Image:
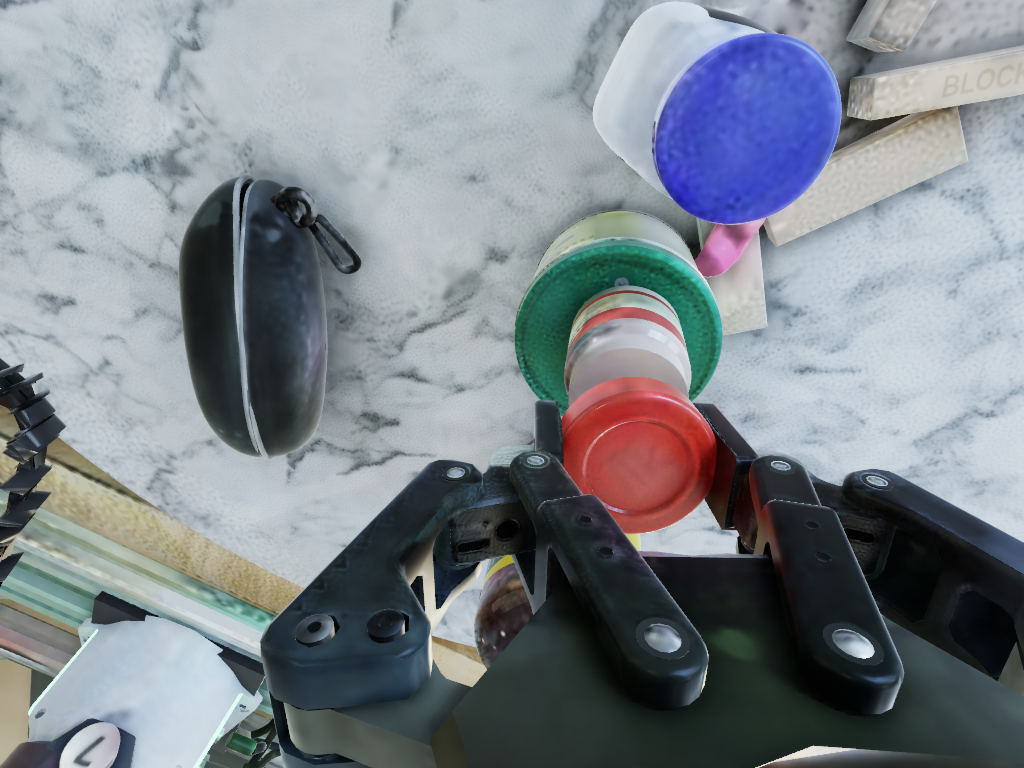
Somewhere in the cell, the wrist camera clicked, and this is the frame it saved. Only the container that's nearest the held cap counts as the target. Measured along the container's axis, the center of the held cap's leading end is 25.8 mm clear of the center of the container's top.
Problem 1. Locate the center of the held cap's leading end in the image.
(628, 445)
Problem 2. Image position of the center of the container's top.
(627, 400)
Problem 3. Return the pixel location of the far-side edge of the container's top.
(629, 448)
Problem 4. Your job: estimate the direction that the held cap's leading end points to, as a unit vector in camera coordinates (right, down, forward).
[0.03, -0.35, 0.93]
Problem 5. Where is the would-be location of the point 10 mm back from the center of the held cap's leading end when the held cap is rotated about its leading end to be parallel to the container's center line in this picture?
(629, 467)
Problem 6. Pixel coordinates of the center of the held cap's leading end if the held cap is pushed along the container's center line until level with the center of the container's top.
(626, 400)
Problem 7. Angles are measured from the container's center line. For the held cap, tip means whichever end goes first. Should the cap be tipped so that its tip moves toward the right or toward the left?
Its tip should move toward the right.
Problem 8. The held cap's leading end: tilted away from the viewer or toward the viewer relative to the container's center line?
away
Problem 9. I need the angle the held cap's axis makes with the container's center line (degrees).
12 deg
